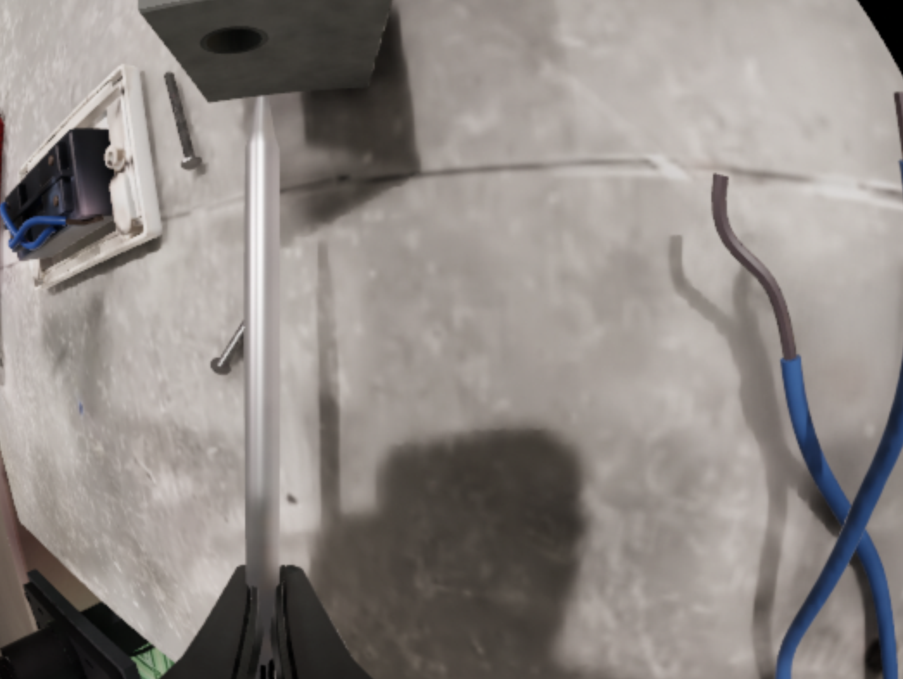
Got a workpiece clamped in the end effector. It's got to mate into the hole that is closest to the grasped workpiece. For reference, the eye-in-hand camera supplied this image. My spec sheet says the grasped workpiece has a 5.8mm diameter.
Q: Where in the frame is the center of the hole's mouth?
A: (234,40)

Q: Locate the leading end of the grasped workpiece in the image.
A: (262,99)

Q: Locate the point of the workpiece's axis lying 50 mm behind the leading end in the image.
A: (262,386)

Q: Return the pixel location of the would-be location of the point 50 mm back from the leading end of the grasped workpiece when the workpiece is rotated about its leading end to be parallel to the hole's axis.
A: (289,378)

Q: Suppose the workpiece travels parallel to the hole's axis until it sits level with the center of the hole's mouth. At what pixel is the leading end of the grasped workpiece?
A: (255,39)

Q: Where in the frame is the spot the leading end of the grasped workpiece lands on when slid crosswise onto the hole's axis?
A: (240,101)

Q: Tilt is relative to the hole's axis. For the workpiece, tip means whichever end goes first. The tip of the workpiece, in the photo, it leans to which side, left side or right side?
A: right

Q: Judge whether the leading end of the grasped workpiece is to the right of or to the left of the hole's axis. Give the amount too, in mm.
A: right, 4 mm

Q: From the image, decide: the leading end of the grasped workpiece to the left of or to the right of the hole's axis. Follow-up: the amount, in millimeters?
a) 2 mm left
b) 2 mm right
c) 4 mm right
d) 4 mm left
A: c

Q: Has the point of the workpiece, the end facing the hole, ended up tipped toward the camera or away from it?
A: Away from it

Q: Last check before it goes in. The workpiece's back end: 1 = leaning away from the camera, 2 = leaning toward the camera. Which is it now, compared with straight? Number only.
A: 2

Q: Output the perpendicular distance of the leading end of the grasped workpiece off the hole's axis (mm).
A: 4 mm
